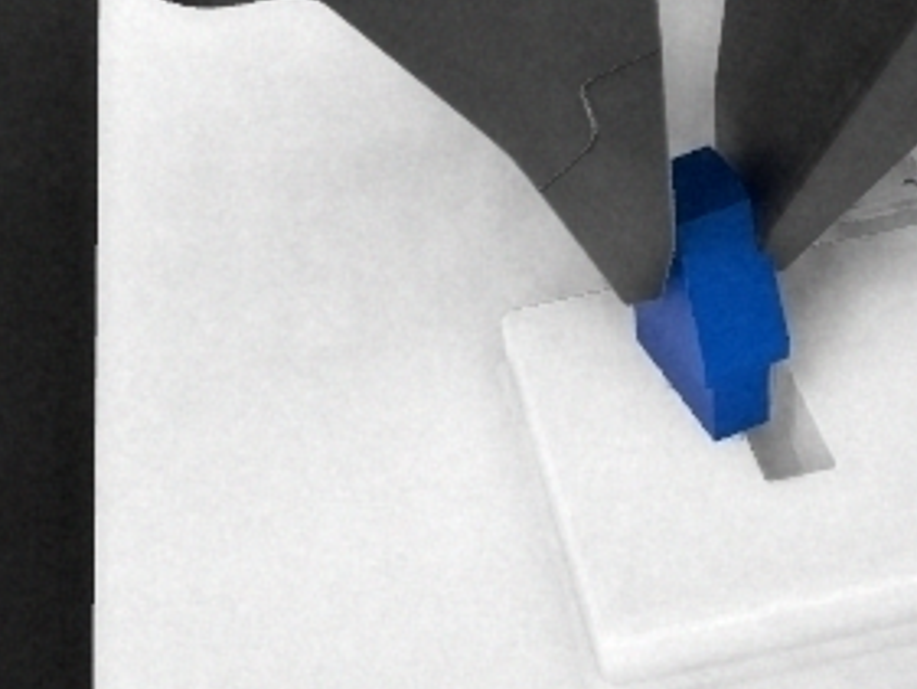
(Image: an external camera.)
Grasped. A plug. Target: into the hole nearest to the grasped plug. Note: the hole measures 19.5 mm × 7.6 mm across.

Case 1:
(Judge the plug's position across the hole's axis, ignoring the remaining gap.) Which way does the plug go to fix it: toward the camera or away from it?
Toward the camera, 4 mm.
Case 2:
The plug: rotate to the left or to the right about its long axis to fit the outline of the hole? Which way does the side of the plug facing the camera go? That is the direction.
Left
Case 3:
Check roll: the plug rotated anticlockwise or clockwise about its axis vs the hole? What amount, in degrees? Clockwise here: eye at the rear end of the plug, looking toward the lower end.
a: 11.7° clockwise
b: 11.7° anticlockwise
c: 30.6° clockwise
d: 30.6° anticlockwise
b
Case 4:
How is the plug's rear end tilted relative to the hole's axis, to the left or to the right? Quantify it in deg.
1.0° left
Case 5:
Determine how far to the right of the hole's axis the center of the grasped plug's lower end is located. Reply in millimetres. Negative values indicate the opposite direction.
-8
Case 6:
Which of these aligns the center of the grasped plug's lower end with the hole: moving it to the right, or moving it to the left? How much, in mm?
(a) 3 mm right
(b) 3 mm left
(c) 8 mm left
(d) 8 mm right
d
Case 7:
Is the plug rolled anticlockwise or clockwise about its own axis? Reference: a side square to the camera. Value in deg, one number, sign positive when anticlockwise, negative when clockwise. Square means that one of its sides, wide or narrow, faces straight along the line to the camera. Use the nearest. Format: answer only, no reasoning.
26.5
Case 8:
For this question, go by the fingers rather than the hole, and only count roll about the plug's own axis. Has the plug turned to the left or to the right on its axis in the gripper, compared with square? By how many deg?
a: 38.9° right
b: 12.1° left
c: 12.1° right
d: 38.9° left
c
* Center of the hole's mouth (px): x=771, y=407
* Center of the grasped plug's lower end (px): x=700, y=378
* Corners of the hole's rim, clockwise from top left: x=709, y=354, x=776, y=340, x=838, y=465, x=765, y=481
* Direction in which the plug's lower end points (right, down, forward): [0.14, 0.70, 0.70]
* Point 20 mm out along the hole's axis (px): x=776, y=262
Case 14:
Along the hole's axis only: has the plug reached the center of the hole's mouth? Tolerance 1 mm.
Yes
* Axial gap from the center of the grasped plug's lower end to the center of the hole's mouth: 0 mm
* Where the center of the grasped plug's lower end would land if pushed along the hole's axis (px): x=700, y=381
